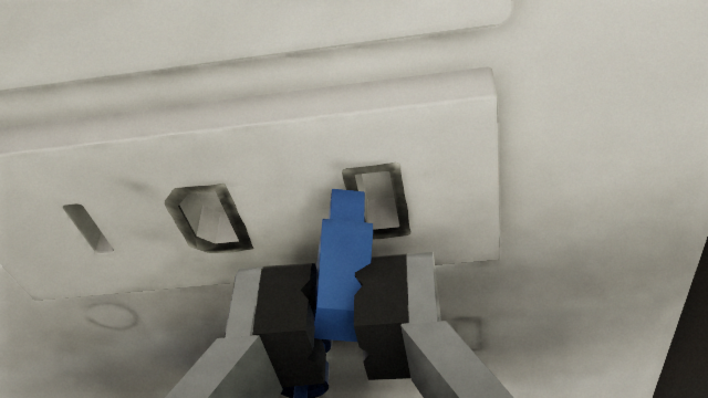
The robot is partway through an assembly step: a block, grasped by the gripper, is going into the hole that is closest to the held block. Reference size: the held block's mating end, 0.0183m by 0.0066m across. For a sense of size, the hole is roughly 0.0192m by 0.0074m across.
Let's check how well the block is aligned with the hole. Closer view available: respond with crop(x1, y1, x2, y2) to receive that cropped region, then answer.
crop(220, 100, 460, 340)
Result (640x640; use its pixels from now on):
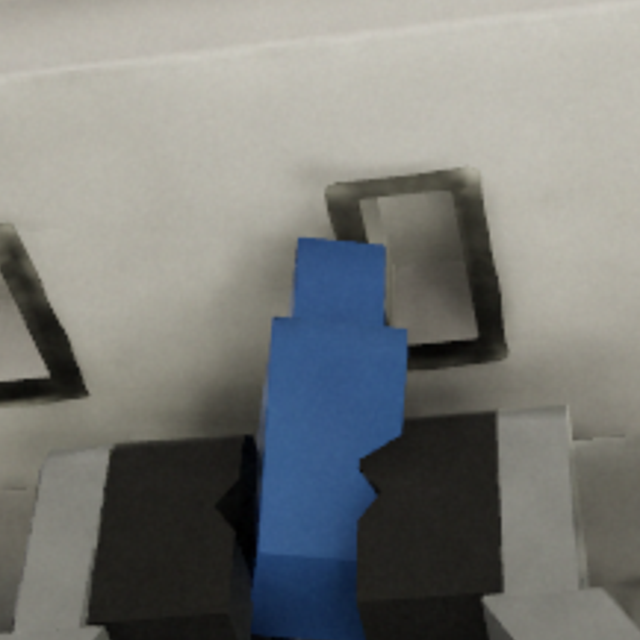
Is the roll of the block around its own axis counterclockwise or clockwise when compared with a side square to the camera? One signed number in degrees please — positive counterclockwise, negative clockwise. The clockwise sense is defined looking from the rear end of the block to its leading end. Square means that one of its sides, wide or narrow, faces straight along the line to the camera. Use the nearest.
-5
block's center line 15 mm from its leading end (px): (322, 472)
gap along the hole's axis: 4.0 mm
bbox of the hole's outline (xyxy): [354, 188, 481, 354]
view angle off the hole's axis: 49 deg
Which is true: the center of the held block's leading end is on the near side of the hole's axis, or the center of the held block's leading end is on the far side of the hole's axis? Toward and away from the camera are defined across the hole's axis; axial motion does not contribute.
far side
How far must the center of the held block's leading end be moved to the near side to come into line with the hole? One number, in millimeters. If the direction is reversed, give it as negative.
1.2
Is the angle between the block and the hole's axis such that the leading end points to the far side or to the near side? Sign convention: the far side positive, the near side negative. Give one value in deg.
4
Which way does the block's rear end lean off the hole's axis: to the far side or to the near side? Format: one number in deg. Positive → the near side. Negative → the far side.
4
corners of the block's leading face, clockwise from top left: (298, 236), (385, 244), (356, 403), (276, 396)
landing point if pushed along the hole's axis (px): (329, 285)
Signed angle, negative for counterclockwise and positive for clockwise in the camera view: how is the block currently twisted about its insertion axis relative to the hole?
16°
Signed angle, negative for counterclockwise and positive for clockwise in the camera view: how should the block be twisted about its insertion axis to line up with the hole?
-16°
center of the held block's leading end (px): (328, 323)
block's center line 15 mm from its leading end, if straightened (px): (324, 482)
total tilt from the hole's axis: 4 deg
